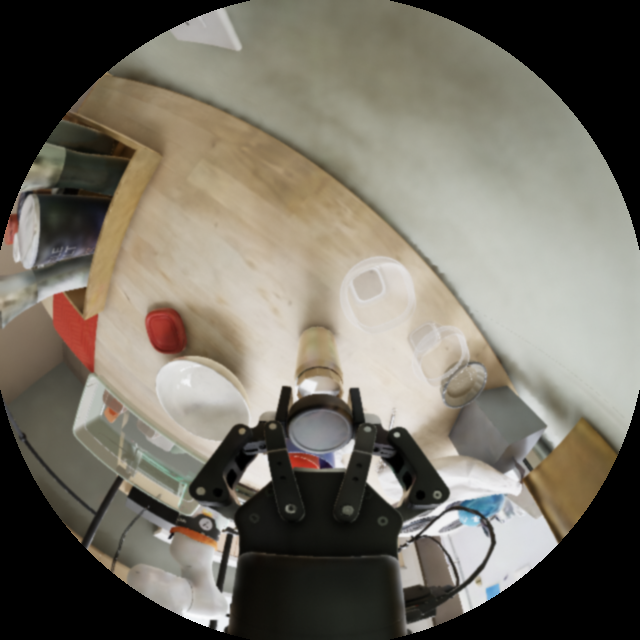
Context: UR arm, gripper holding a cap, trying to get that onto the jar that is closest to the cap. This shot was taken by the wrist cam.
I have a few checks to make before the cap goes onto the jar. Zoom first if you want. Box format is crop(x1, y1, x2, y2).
crop(260, 320, 390, 450)
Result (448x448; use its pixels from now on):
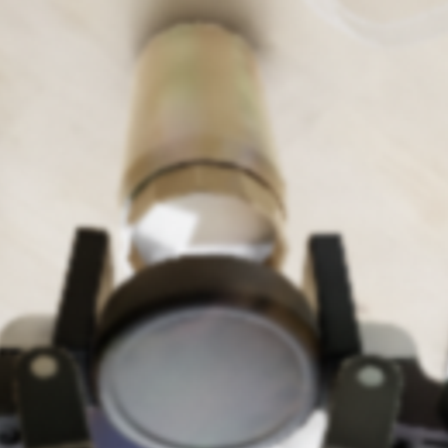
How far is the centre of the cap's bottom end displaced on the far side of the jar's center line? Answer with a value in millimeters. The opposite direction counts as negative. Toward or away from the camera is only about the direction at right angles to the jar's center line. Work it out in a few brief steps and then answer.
Leading end at [207, 342], jar at [204, 257]
Gap along the axis ≈ 33.6 mm
Pushed straight on, it lands at [204, 248]
Its miss has a component of 8.9 px closer to the camera
Scale that way ≈ 3.06 px/mm
Offset = 8.9 / 3.06 = 2.9 mm
Answer: -2.9
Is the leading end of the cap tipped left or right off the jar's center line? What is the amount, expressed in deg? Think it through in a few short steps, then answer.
Leading end at [207, 342]
10 mm back along its center line: [208, 371]
If it were straight, that would be at [207, 376]
The difference has a component of 0.7 px right
At about 4.9 px/mm, that's 0.7 / 4.9 = 0.1 mm
Its tail end leans asin(0.1 / 10) = 1° that way, so its leading end points left
Answer: 1° left
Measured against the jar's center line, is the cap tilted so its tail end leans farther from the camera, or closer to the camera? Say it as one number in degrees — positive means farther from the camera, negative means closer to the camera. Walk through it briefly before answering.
If it were straight, the cap would be seen about 45° from end-on
It's seen about 38° from end-on
Its tail end leans 45 - 38 = 7° closer to the camera, so its leading end points farther from the camera
Answer: -7
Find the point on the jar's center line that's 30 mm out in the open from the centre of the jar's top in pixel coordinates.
[205, 340]
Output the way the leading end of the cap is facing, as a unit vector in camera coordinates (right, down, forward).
[-0.03, -0.21, 0.98]
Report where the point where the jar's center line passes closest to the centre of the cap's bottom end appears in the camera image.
[206, 351]
